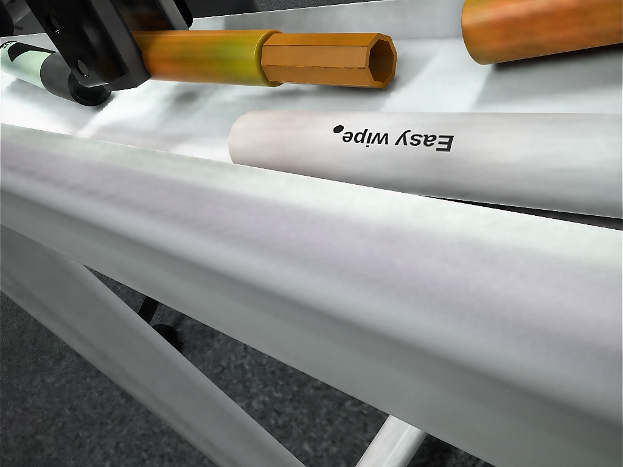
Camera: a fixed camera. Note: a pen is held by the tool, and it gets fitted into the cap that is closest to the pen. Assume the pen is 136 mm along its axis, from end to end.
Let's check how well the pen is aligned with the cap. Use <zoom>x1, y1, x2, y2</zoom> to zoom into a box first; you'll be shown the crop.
<zoom>210, 0, 540, 330</zoom>
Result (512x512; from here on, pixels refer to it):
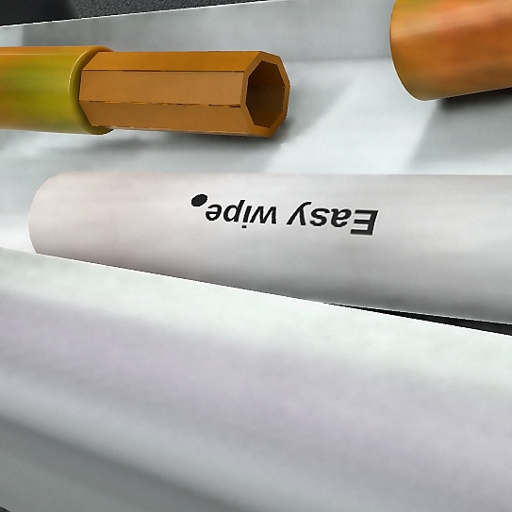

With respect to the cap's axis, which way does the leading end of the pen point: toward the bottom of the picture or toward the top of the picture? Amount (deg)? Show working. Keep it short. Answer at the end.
Leading end at [265, 94]
50 mm back along its center line: [49, 89]
If it were straight, that would be at [55, 130]
The difference has a component of 41.6 px toward the top of the picture
At about 5.45 px/mm, that's 41.6 / 5.45 = 7.6 mm
Its tail end leans asin(7.6 / 50) = 9° that way, so its leading end points toward the bottom of the picture
Answer: Down, 9°

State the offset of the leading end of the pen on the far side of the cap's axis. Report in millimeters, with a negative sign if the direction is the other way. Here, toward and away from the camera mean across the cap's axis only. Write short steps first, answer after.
Leading end at [265, 94], cap at [418, 43]
Gap along the axis ≈ 27.1 mm
Pushed straight in, it lands at [414, 69]
Its miss has a component of 6.6 px nearer to the camera
Scale that way ≈ 3.56 px/mm
Offset = 6.6 / 3.56 = 1.9 mm
Answer: -1.9

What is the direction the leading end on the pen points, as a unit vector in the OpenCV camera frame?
[0.75, 0.17, -0.64]

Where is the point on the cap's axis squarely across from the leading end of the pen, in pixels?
[269, 72]
